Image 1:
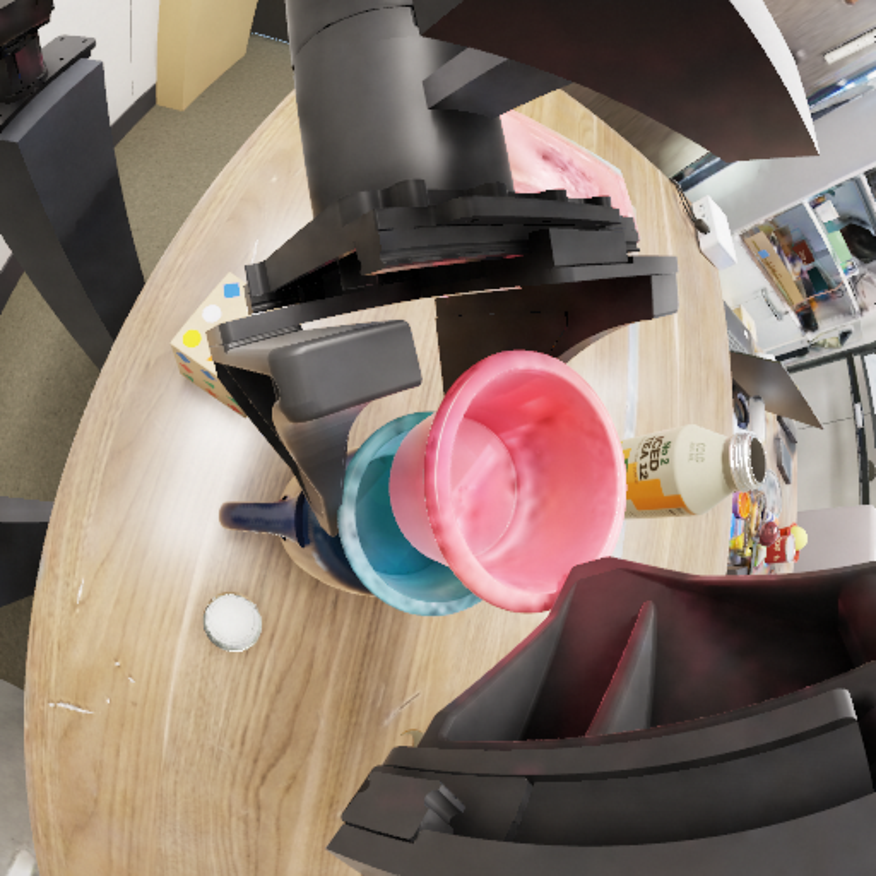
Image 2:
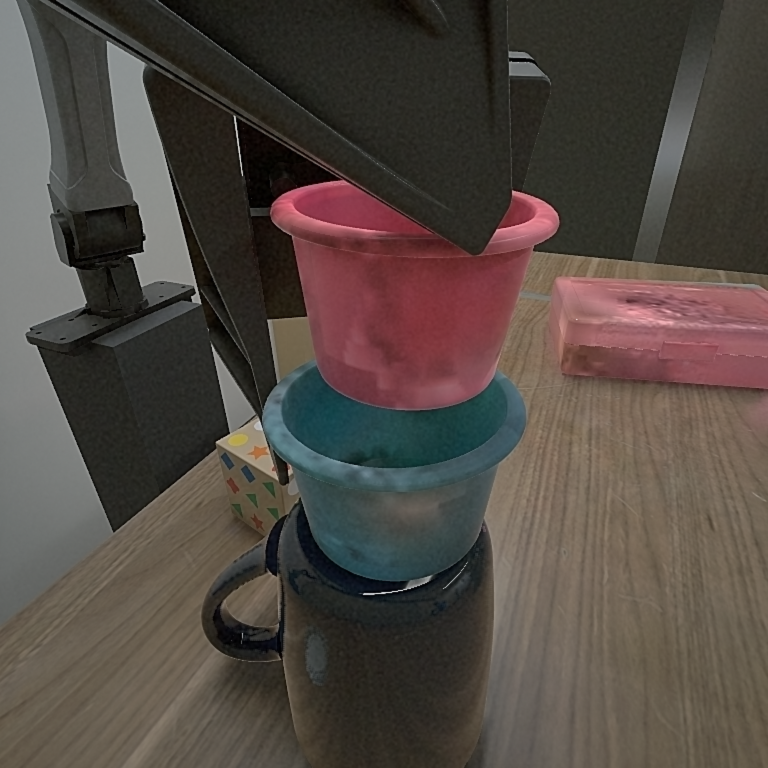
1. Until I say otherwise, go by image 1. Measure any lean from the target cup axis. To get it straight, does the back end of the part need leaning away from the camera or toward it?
Toward the camera

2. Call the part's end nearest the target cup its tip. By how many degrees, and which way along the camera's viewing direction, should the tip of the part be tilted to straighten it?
2° away from the camera

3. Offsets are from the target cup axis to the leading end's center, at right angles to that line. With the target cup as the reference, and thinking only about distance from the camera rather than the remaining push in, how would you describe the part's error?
Further from the camera than the target

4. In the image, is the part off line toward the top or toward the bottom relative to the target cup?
Toward the top

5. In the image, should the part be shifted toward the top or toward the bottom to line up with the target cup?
Toward the bottom

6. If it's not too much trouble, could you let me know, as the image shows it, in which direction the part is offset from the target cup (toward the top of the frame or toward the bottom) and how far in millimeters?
Toward the top of the frame, 8 mm
